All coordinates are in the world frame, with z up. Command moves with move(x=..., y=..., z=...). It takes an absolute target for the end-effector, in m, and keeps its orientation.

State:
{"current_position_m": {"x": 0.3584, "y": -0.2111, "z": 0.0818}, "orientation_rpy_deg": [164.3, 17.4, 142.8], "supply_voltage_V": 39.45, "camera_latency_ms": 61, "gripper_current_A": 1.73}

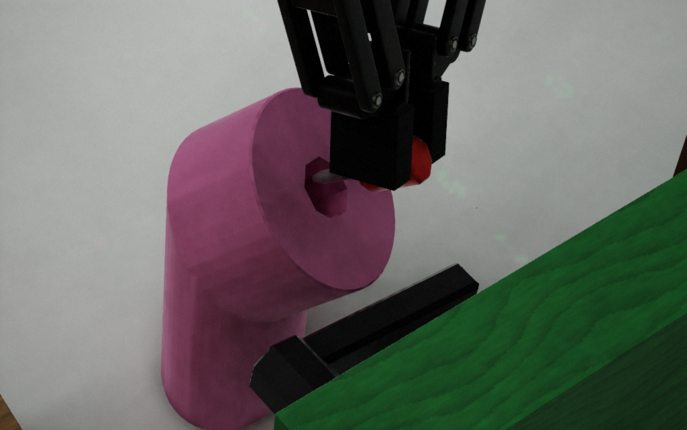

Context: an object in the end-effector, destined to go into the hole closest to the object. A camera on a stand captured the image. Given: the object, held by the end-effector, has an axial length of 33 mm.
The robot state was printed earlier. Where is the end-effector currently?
{"x": 0.3584, "y": -0.2111, "z": 0.0818}
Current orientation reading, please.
[164.3, 17.4, 142.8]
